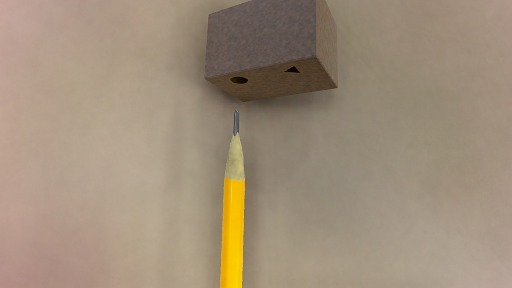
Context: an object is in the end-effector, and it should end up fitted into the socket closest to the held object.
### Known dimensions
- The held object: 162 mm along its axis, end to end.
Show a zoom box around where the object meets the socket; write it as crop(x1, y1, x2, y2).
crop(150, 20, 320, 190)
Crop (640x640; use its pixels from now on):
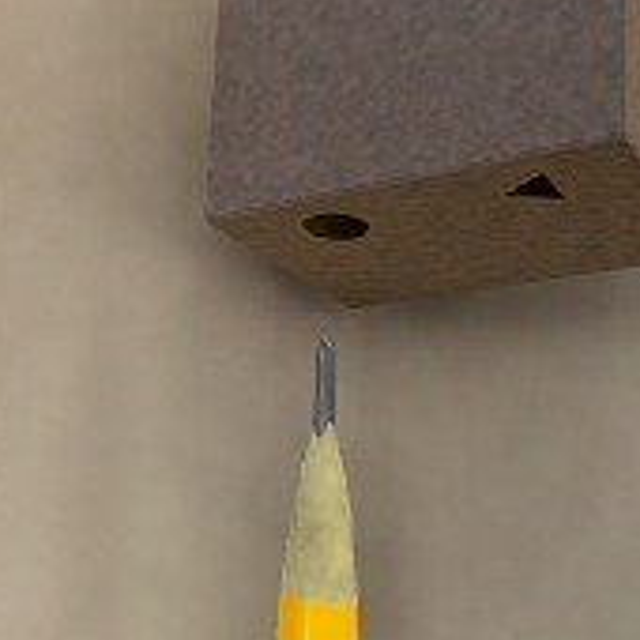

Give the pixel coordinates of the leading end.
[327, 338]

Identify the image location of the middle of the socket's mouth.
[335, 227]

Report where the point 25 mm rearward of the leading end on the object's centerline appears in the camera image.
[318, 589]

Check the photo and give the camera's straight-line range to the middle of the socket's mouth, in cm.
12.6 cm

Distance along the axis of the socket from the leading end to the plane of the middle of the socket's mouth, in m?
0.0151 m

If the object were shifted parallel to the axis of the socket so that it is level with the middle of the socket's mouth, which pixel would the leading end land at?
[333, 197]

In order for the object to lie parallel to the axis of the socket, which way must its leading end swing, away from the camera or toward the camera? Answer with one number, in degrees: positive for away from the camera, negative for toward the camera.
0

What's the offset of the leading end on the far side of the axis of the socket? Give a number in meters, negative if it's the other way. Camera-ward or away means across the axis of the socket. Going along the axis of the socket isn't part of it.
-0.0077

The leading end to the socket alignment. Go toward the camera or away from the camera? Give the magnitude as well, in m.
away, 0.0077 m

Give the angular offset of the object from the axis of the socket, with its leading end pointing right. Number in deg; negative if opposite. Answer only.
-1

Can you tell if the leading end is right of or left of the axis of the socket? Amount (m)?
left, 0.0004 m

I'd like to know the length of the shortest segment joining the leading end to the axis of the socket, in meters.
0.0077 m
